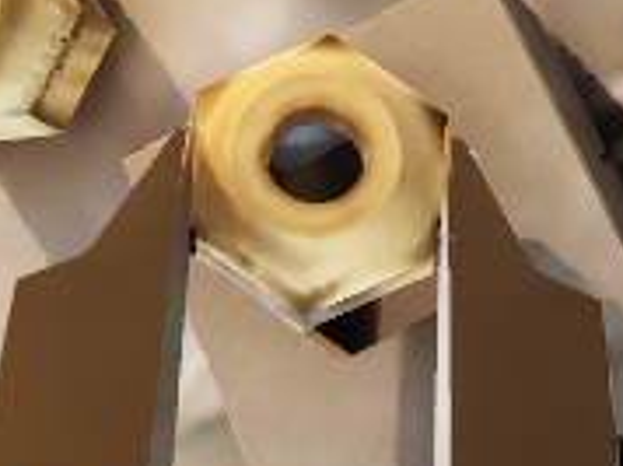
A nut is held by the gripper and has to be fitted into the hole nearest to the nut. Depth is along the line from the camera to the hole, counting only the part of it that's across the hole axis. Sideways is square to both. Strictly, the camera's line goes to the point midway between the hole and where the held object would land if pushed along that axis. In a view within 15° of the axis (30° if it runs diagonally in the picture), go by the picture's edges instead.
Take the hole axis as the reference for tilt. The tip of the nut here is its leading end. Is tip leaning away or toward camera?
away
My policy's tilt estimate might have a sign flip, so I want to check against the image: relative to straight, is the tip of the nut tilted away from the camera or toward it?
The tip is tilted away from the camera.
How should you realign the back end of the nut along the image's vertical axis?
Tilt it down
